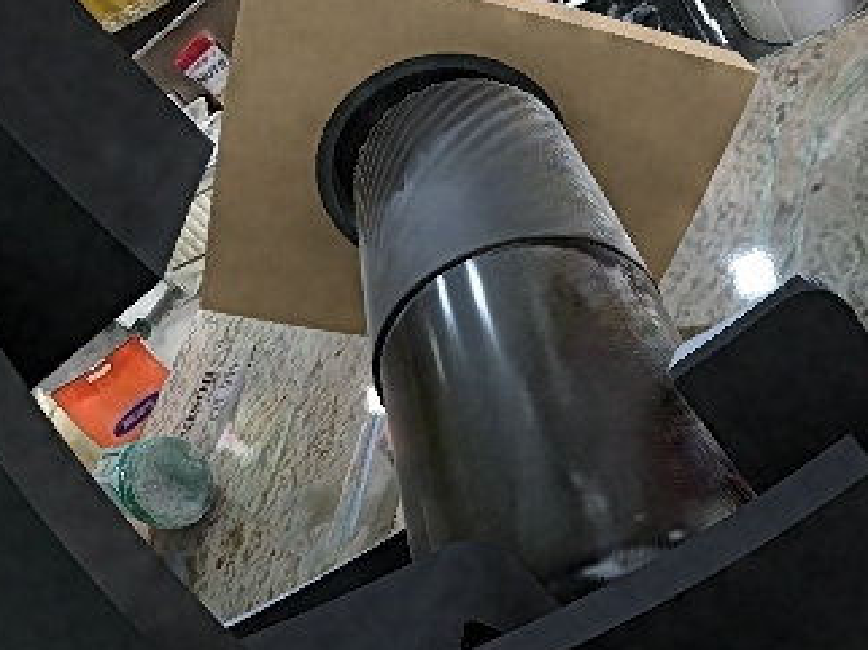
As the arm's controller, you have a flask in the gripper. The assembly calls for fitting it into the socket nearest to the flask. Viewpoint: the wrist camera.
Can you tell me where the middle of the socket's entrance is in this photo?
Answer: [445, 172]
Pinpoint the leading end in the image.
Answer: [465, 182]
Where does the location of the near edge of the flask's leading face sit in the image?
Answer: [445, 81]
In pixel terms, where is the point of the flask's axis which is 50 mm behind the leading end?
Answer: [492, 263]
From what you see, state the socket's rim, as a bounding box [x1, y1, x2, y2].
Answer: [331, 68, 555, 261]
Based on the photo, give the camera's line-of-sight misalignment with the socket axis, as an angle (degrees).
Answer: 32.0°
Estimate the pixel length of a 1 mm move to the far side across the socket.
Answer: 2.3
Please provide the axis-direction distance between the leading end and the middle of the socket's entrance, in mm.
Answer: 10.8 mm
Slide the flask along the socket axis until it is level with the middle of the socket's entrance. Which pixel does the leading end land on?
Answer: [461, 166]
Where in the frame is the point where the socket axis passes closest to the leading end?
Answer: [447, 187]
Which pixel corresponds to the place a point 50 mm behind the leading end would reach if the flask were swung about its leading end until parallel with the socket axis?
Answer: [485, 270]
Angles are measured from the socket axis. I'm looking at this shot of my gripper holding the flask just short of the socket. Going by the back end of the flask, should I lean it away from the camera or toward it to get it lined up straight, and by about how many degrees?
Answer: Away from the camera, 2.5°
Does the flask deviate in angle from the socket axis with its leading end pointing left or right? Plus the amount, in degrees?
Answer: left, 2.8°
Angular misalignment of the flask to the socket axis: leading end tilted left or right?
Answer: left
